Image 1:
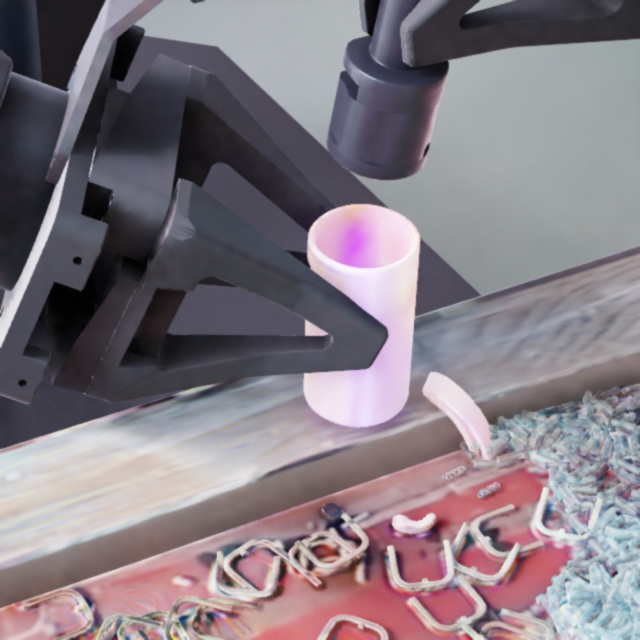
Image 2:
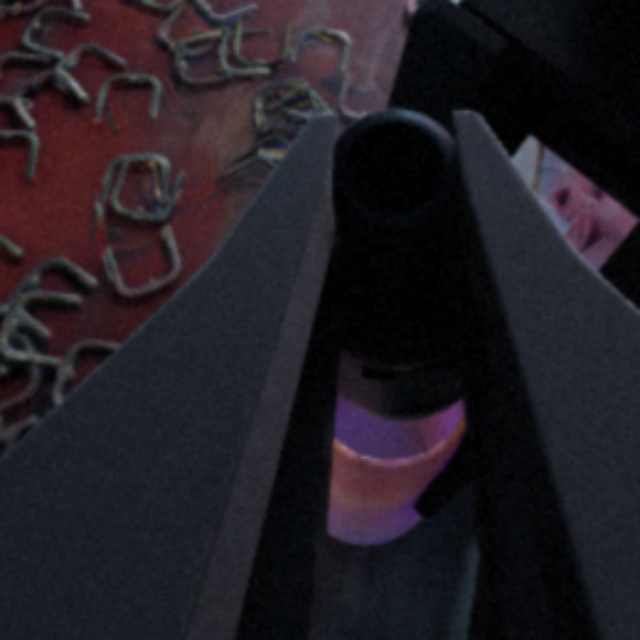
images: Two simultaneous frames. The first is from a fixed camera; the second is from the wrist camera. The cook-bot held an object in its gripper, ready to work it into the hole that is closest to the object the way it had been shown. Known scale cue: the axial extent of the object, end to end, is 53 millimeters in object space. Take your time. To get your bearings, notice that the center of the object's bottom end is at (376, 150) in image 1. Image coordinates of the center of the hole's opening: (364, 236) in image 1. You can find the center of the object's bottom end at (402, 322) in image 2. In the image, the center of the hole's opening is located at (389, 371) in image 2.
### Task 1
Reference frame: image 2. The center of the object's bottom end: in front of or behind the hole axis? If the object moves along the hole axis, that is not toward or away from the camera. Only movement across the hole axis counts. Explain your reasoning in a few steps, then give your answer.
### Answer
Image 2: lower end at (402, 322), hole at (389, 371)
Image 1: lower end at (376, 150), hole at (364, 236)
Let g be the gap along the axis, d the offset away from image 2's camera, and s the offset to the right in image 2
s ≈ 0.1 mm
In image 2 it looks 7.0 mm out along the axis: 0.33 g + 0.94 d = 7.0
In image 1 it looks 23.2 mm out along the axis: 0.8 g - 0.3 d + 0.53 s = 23.2
Solving: g = 28.0 mm, d = -2.4 mm
Answer: in front
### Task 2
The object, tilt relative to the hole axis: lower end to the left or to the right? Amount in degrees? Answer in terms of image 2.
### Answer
right, 5 degrees
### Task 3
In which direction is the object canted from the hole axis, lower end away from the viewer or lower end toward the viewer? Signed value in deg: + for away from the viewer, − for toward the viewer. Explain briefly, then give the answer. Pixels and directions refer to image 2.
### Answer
If it were straight, the object would be seen about 22° from end-on
It's seen about 17° from end-on
Its upper end leans 22 - 17 = 5° toward the viewer, so its lower end points away from the viewer
Answer: 5
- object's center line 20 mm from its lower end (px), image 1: (389, 90)
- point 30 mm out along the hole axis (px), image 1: (368, 147)
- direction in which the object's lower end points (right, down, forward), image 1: [-0.16, 0.73, 0.66]
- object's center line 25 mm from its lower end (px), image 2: (399, 262)
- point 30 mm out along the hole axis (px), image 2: (407, 302)
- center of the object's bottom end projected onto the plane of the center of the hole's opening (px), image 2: (386, 385)
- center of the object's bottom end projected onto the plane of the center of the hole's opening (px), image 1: (371, 234)
